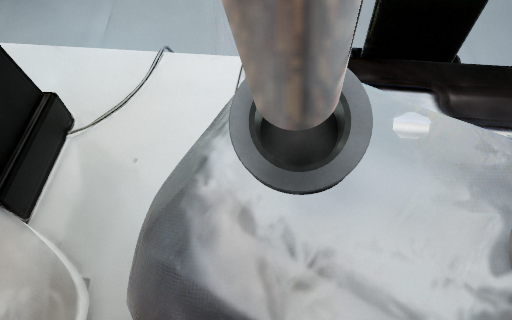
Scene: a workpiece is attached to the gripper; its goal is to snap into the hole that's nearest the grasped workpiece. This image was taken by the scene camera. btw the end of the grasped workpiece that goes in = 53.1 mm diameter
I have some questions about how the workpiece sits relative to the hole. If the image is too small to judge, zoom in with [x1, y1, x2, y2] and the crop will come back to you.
[110, 0, 410, 300]
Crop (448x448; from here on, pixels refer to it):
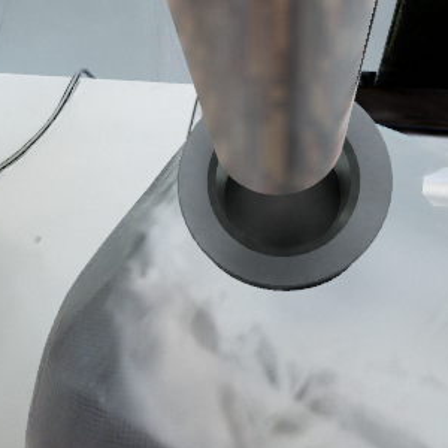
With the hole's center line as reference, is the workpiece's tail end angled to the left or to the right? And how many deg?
left, 1 degree
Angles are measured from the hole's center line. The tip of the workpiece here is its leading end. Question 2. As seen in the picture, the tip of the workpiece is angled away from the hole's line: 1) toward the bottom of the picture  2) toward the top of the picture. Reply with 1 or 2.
1
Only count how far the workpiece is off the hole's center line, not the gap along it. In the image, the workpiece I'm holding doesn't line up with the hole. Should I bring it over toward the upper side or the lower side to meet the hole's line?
lower
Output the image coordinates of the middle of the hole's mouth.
(282, 180)
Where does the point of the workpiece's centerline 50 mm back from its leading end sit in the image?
(274, 60)
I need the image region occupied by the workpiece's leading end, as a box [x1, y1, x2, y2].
[214, 75, 343, 195]
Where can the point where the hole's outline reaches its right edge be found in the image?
(351, 178)
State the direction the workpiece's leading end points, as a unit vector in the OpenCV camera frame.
[0.13, 0.25, 0.96]
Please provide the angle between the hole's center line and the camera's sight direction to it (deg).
12 degrees
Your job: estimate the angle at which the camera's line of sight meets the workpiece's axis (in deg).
26 degrees
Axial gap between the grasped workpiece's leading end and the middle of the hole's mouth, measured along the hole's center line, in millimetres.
Unclear when looking along the axis: roughly 0 to 14 mm. A look from the side would settle it.
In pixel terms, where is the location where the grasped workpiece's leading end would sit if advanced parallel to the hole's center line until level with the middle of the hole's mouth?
(277, 138)
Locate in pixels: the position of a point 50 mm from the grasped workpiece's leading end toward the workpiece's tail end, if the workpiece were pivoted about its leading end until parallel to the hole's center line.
(277, 84)
